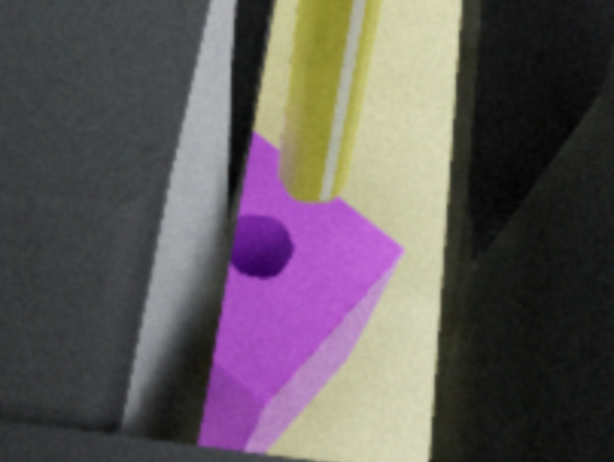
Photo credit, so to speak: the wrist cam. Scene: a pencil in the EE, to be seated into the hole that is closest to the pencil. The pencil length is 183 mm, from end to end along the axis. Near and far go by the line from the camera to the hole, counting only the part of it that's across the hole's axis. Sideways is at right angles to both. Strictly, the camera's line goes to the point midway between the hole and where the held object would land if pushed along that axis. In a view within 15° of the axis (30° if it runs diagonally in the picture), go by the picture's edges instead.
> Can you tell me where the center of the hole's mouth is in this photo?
(257, 245)
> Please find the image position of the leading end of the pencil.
(313, 172)
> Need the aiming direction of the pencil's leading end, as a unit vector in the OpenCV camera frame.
[-0.01, 0.49, 0.87]
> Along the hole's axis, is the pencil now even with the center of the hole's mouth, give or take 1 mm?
No
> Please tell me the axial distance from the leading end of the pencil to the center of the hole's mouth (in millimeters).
27
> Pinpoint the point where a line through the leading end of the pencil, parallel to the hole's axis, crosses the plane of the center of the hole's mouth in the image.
(268, 284)
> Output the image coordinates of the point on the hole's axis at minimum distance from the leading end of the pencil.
(300, 131)
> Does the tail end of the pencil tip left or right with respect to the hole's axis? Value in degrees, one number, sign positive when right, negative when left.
-6
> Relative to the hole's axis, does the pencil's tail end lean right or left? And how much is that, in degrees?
6 degrees left
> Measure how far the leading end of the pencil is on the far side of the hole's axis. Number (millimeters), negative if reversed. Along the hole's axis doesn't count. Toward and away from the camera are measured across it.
-4
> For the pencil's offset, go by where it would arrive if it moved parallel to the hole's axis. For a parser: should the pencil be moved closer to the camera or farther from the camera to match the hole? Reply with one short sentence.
It should be moved farther from the camera.
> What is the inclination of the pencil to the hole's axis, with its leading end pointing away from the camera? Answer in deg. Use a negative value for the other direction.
+5
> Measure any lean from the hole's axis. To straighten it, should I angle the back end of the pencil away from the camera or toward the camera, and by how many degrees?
Away from the camera, 5 degrees
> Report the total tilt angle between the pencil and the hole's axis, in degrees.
8
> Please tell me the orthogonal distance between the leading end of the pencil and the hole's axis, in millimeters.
5
